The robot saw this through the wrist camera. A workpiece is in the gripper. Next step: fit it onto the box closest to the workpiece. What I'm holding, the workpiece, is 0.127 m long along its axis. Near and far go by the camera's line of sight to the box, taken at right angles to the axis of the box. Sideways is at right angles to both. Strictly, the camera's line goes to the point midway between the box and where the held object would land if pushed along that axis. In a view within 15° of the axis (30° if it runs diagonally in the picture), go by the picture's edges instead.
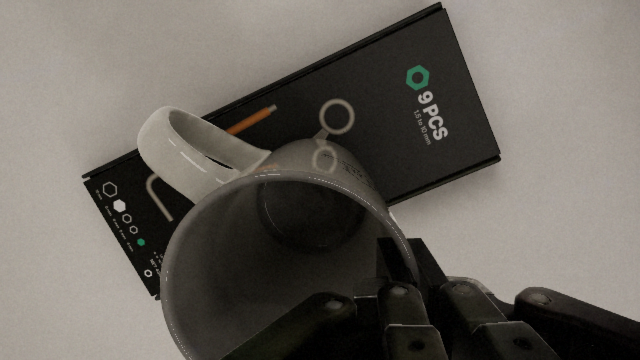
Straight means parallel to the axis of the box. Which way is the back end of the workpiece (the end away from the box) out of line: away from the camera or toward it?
Toward it
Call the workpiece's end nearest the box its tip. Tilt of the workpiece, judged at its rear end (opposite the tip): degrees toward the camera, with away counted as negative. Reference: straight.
3°
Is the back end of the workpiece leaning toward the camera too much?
Yes
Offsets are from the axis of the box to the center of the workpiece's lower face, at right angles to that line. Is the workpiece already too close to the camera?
No
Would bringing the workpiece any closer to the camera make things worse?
No
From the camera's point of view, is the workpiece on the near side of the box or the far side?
The far side.
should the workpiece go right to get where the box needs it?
no
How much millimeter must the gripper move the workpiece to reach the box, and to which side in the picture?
23 mm to the left
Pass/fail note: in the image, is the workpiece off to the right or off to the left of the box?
Off to the right
